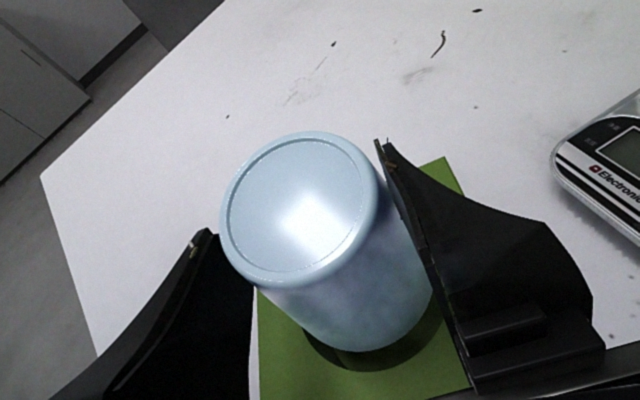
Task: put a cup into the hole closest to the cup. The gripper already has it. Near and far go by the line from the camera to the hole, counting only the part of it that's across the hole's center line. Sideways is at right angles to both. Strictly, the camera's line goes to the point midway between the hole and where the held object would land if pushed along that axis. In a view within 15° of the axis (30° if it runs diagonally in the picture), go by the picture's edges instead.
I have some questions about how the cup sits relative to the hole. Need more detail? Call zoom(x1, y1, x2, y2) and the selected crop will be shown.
zoom(220, 60, 560, 400)
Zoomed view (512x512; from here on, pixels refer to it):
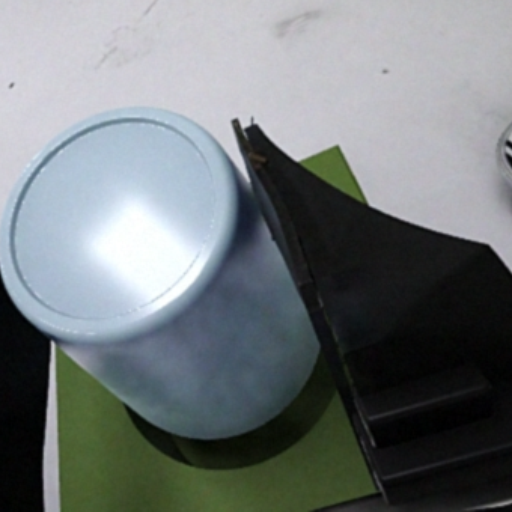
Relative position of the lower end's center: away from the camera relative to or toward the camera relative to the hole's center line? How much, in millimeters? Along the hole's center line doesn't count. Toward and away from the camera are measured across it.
away, 5.7 mm
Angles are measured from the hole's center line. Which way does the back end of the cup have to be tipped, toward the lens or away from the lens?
Away from the lens
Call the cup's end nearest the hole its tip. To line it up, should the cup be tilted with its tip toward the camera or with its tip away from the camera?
Tilt it 11° with its tip toward the camera.
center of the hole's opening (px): (221, 338)
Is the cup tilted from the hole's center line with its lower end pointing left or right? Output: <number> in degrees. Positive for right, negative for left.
0
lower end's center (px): (205, 316)
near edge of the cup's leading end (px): (289, 404)
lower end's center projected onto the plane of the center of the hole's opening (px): (213, 325)
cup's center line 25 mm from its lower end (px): (183, 293)
